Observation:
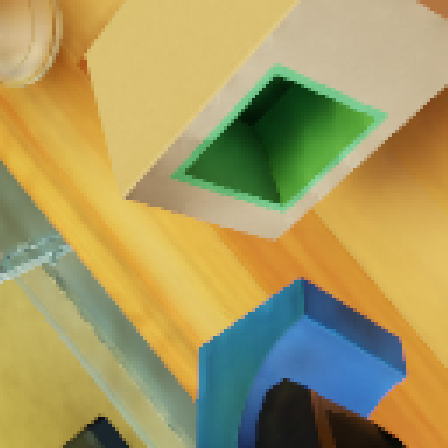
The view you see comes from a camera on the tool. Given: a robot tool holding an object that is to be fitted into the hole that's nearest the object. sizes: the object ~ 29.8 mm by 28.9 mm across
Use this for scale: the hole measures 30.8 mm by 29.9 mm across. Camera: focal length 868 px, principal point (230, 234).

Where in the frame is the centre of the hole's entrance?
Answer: (280, 146)
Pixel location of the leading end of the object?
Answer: (299, 341)
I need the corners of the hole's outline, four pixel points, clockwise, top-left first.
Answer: (276, 73), (377, 118), (284, 206), (182, 173)
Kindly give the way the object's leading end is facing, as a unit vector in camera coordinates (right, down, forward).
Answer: [-0.01, -0.71, 0.70]
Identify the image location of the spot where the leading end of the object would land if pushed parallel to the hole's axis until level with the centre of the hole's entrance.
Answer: (249, 201)
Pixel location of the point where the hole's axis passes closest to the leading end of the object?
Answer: (337, 290)
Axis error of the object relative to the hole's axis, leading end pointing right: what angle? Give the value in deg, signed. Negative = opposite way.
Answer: 11
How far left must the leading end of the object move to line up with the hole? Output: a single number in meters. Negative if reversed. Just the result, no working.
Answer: -0.0105
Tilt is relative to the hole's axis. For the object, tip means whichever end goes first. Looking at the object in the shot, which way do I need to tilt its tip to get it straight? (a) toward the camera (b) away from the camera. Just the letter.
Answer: a
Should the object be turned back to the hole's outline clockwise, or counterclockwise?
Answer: counterclockwise
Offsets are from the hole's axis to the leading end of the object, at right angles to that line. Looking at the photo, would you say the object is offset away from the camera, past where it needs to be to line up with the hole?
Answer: Yes
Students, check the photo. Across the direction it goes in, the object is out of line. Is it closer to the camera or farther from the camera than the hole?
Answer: Farther
